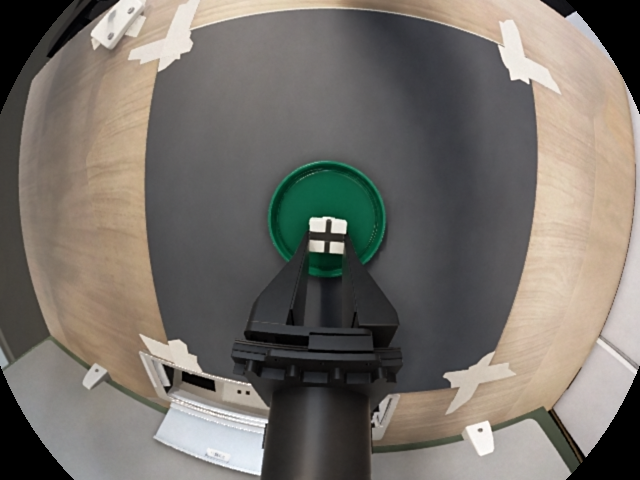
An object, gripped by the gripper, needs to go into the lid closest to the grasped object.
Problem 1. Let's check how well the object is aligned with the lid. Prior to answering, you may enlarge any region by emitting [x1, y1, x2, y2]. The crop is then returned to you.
[220, 80, 450, 310]
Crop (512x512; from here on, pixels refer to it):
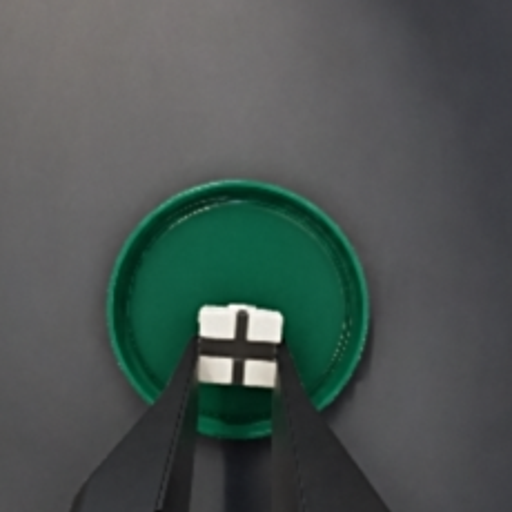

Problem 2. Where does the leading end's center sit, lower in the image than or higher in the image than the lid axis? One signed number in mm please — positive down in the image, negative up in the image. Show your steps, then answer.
Leading end at [235, 341], lid at [236, 314]
Gap along the axis ≈ 7.5 mm
Pushed straight in, it lands at [236, 337]
Its miss has a component of 22.7 px down in the image
Scale that way ≈ 2.86 px/mm
Offset = 22.7 / 2.86 = 7.9 mm
Final answer: 7.9

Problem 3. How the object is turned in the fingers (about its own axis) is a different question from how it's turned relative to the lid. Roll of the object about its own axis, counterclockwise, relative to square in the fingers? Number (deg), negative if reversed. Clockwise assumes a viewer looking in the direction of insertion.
-2

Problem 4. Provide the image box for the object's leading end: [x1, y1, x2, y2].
[198, 305, 272, 376]

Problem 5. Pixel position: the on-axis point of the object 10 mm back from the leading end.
[234, 347]

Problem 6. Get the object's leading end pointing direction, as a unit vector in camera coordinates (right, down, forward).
[0.04, -0.22, 0.97]

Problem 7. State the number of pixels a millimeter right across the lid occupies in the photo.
2.9

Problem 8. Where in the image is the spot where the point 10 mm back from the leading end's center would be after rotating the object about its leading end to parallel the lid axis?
[234, 347]

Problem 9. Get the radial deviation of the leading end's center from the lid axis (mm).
7.9 mm
